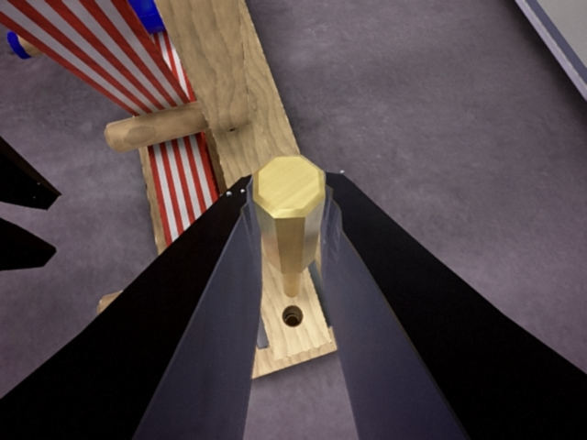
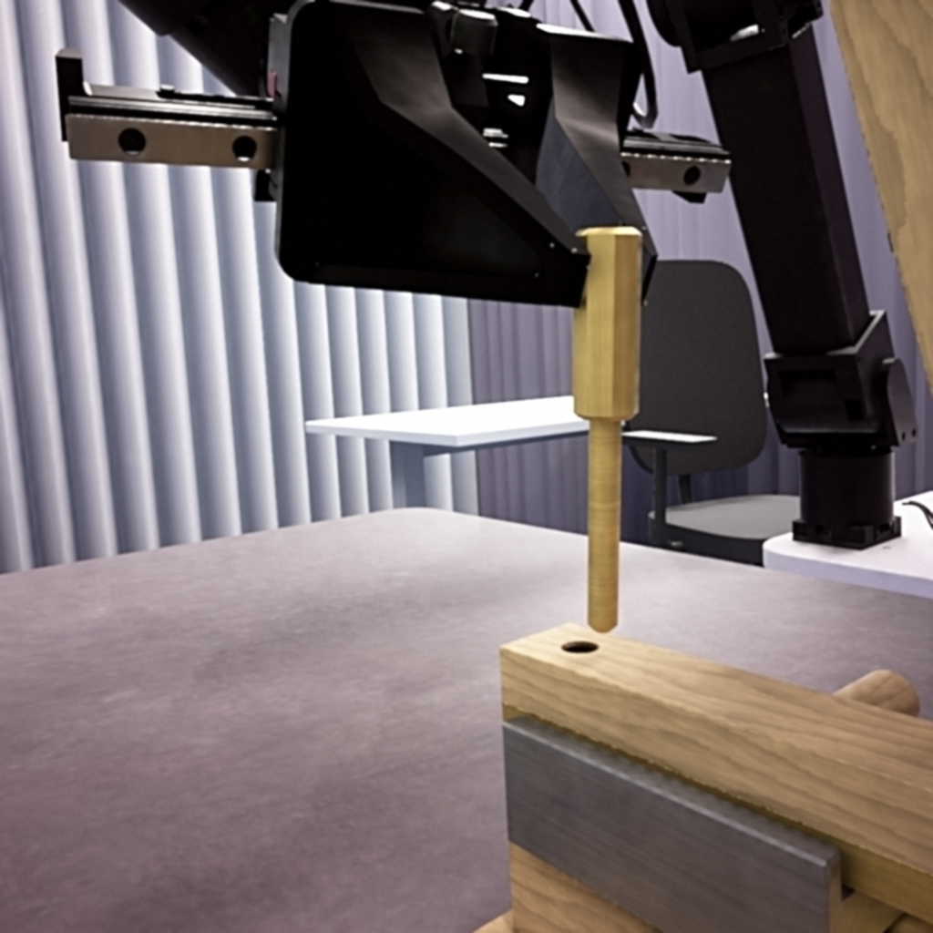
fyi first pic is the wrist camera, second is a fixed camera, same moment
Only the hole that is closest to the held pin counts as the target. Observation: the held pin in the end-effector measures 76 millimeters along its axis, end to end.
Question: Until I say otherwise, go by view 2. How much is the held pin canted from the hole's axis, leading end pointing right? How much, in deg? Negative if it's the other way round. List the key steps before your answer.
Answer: Leading end at [602, 630]
50 mm back along its center line: [605, 374]
If it were straight, that would be at [593, 374]
The difference has a component of 11.8 px right
At about 5.41 px/mm, that's 11.8 / 5.41 = 2.2 mm
Its rear end leans asin(2.2 / 50) = 3° that way, so its leading end points left
Answer: -3

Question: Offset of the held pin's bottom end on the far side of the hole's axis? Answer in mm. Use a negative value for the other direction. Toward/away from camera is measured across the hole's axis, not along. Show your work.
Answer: Leading end at [602, 630], hole at [579, 647]
Gap along the axis ≈ 5.9 mm
Pushed straight in, it lands at [603, 659]
Its miss has a component of 12.2 px to the near side
Scale that way ≈ 1.69 px/mm
Offset = 12.2 / 1.69 = 7.2 mm
Answer: -7.2

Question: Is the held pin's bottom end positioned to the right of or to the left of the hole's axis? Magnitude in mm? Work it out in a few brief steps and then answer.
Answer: Leading end at [602, 630], hole at [579, 647]
Gap along the axis ≈ 5.9 mm
Pushed straight in, it lands at [603, 659]
Its miss has a component of 23.2 px right
Scale that way ≈ 5.01 px/mm
Offset = 23.2 / 5.01 = 4.6 mm
Answer: 4.6 mm right

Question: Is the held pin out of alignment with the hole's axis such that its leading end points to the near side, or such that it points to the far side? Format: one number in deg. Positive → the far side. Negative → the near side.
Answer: +3
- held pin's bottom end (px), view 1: [291, 290]
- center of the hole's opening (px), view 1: [292, 316]
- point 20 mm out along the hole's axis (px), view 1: [293, 310]
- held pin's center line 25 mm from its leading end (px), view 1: [291, 270]
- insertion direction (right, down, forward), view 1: [-0.01, 0.34, 0.94]
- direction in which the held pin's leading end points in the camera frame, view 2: [0.02, 0.98, 0.19]
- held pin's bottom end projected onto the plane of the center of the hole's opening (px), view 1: [291, 292]
